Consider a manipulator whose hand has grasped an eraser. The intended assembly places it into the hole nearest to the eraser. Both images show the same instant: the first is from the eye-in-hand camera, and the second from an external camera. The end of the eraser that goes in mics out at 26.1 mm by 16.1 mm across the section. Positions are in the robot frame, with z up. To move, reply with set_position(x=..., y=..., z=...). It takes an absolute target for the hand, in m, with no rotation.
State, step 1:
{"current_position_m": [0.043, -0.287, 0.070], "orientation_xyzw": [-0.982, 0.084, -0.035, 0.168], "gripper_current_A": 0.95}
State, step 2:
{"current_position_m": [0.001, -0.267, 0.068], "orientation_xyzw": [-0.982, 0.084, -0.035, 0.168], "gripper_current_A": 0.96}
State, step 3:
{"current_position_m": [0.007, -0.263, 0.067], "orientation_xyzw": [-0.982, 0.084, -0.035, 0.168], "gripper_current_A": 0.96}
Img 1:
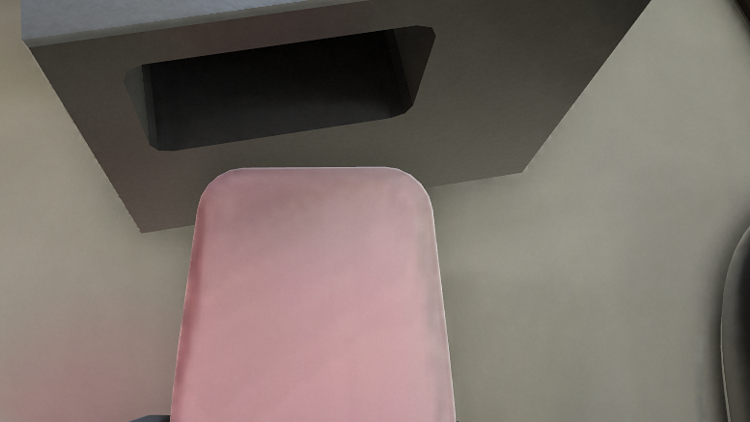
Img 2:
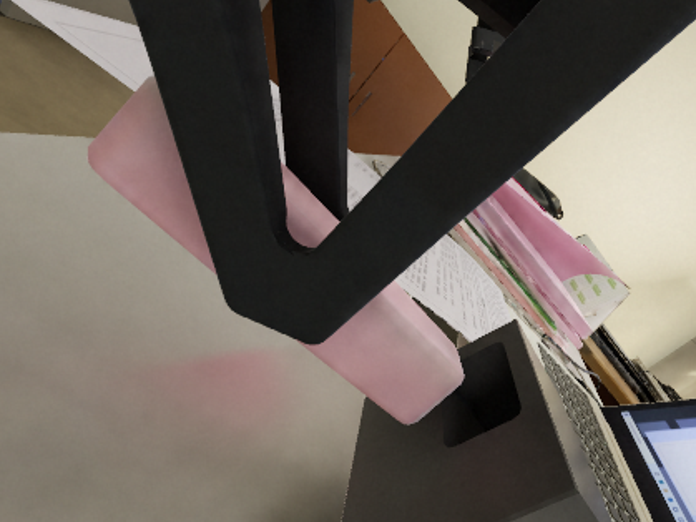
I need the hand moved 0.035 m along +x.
set_position(x=0.042, y=-0.263, z=0.067)
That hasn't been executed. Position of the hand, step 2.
[0.001, -0.267, 0.068]
